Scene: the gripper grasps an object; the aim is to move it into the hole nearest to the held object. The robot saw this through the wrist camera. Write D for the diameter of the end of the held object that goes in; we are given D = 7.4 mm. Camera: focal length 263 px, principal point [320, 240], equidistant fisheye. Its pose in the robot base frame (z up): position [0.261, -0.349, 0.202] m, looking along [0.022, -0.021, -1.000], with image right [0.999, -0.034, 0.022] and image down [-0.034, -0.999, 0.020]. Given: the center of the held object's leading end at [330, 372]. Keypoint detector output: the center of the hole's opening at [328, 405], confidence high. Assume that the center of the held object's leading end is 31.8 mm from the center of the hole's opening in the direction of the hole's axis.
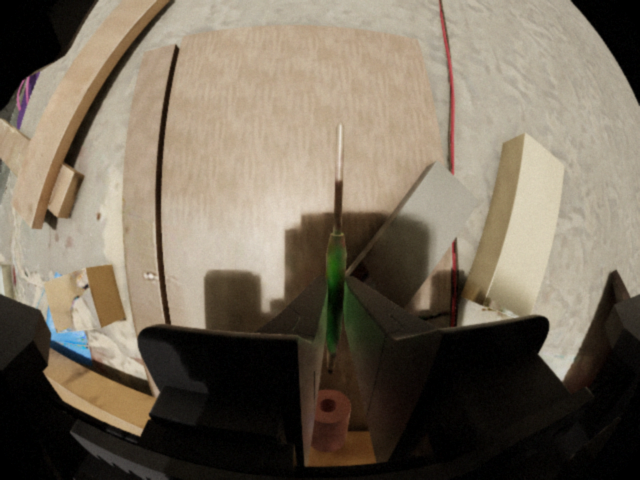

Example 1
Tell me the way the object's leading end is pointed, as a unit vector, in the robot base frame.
[-0.05, -0.97, -0.25]

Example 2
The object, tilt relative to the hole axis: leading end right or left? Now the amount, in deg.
Left, 1 degree

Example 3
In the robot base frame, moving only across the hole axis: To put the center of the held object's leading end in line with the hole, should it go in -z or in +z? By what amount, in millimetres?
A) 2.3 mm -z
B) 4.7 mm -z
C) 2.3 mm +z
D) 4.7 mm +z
A

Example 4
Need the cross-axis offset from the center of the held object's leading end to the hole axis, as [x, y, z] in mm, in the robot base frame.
[-0.2, 0.7, -2.3]

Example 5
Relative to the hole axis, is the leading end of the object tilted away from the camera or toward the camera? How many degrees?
Toward, 1 degree

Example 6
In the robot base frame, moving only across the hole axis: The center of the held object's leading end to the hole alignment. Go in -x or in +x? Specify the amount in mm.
-x, 0.2 mm

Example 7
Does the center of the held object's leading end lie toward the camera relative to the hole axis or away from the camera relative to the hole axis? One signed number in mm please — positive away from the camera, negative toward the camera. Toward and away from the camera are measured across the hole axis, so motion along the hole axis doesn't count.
-2.4

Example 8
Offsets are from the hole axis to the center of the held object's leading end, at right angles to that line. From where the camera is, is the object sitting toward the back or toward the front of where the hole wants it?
front

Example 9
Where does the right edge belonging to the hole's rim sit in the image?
[337, 405]

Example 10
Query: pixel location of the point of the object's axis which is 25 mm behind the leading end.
[332, 333]

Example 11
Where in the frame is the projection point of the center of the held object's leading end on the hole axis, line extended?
[329, 369]

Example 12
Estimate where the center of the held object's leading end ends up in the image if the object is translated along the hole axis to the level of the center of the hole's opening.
[328, 408]

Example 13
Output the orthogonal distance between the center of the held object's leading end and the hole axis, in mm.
2.4 mm
